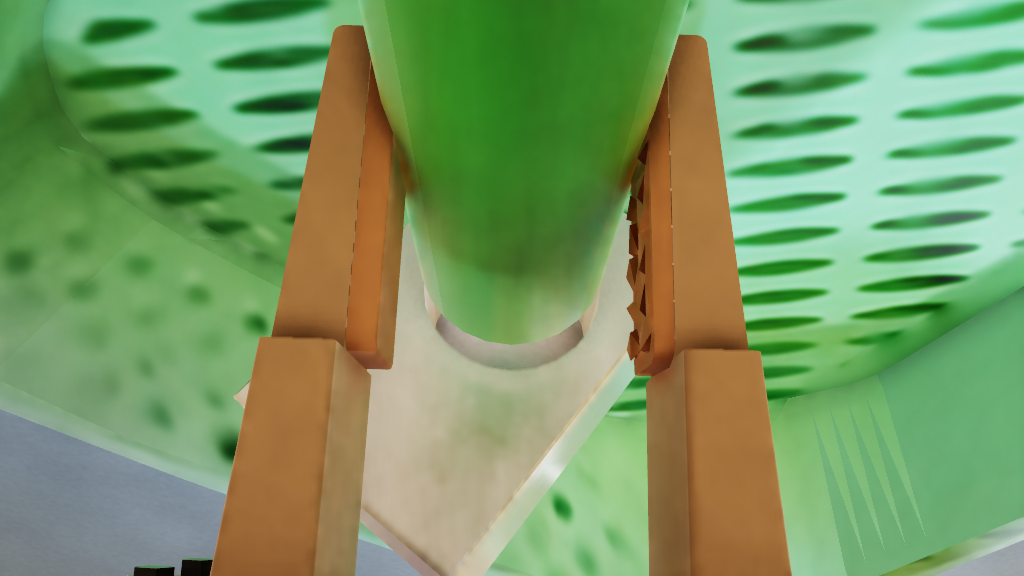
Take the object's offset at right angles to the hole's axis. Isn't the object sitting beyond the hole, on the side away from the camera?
No

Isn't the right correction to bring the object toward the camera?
No

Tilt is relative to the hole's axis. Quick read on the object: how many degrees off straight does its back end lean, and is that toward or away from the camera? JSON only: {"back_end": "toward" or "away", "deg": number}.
{"back_end": "toward", "deg": 4}
